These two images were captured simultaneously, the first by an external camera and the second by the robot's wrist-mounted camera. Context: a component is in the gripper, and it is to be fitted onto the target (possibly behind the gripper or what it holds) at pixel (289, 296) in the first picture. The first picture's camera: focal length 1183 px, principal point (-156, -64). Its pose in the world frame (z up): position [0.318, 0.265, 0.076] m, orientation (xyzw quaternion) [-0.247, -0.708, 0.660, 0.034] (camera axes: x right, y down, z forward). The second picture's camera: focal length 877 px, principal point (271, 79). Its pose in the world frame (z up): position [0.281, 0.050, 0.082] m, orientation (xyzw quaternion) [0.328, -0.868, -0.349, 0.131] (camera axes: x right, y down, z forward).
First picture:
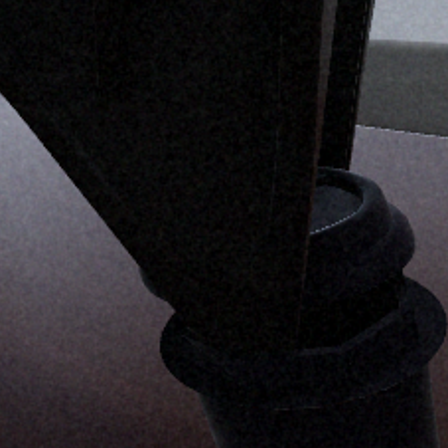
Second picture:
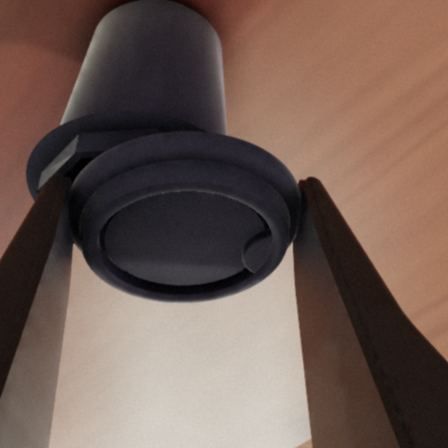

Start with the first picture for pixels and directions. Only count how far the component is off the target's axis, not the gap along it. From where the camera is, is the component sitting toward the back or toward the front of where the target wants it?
back

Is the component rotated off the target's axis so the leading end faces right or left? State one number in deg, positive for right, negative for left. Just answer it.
-1.0

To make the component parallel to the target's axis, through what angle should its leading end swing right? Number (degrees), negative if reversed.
1.0

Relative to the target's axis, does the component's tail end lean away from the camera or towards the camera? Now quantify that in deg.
Away, 4.2°

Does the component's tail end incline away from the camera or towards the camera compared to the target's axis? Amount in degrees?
Away, 4.2°
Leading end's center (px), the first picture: (272, 255)
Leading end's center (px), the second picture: (185, 209)
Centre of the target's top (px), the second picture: (135, 209)
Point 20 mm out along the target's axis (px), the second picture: (119, 321)
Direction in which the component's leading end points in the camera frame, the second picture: [-0.07, -0.69, 0.72]
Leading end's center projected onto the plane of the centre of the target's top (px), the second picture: (186, 200)
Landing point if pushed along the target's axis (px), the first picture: (275, 267)
